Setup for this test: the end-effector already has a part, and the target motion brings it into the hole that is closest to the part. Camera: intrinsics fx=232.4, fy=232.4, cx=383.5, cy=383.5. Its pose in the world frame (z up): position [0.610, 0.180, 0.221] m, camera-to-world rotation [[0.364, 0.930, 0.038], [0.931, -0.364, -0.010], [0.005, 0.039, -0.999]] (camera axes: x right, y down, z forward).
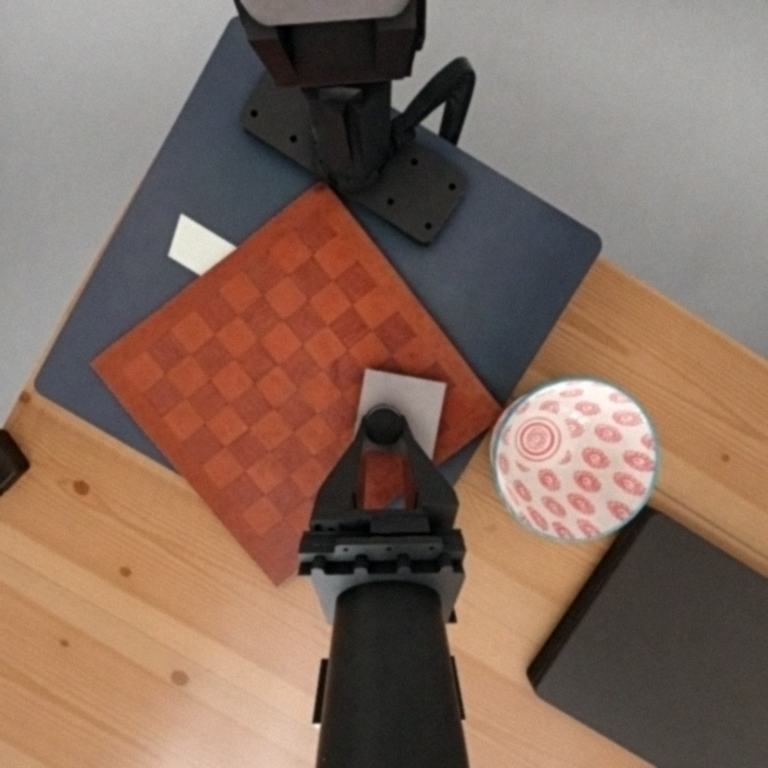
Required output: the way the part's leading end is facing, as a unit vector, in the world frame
[0.00, 0.00, -1.00]

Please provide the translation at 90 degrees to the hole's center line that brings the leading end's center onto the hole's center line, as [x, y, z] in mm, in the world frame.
[1.7, -1.0, 0.0]

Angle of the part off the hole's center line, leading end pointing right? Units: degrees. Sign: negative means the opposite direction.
0

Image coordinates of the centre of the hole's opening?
[383, 423]

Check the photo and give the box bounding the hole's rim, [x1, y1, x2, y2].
[364, 404, 402, 442]

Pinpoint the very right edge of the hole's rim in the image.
[402, 423]

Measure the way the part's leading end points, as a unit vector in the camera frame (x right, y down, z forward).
[0.00, -0.04, 1.00]

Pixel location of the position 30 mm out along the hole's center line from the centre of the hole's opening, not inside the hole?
[383, 431]

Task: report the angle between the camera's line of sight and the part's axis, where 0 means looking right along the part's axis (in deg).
11

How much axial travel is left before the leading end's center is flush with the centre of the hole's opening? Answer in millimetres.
Unclear from nearly end-on: probably 0 to 18 mm. A side view would help.

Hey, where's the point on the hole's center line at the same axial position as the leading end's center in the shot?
[383, 423]

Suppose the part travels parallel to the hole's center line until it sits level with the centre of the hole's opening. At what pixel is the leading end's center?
[383, 421]
